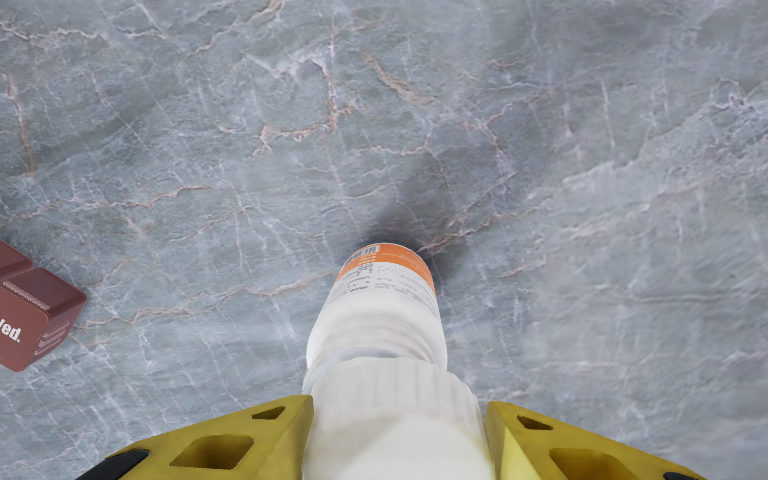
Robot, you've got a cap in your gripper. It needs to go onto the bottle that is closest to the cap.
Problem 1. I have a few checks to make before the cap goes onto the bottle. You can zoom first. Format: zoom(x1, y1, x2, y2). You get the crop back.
zoom(230, 100, 610, 480)
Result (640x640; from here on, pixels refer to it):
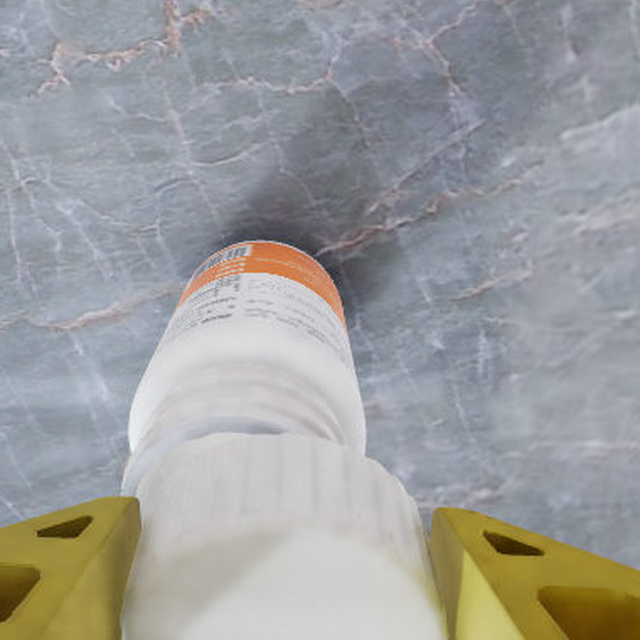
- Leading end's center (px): [283, 549]
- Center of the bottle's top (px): [235, 523]
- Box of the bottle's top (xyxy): [117, 418, 354, 617]
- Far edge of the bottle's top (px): [230, 618]
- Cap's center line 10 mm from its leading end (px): [282, 612]
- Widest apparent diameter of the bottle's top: 238 px
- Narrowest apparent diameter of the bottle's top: 197 px
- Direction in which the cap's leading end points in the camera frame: [0.05, -0.35, 0.94]
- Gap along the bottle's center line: 2.2 mm
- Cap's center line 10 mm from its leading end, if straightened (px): [282, 607]
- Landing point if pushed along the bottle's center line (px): [283, 538]
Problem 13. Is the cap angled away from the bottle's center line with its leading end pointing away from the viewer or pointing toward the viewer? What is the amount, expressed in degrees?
4 degrees toward
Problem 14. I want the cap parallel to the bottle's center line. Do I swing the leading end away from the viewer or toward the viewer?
Away
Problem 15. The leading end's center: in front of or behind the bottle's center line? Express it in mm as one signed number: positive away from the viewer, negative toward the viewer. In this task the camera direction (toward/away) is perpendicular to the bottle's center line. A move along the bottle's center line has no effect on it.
1.9
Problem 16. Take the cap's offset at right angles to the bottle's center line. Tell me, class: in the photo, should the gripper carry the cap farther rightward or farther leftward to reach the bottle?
It should carry it farther leftward.
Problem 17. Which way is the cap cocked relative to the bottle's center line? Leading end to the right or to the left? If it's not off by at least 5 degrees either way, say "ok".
ok
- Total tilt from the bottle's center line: 4 degrees
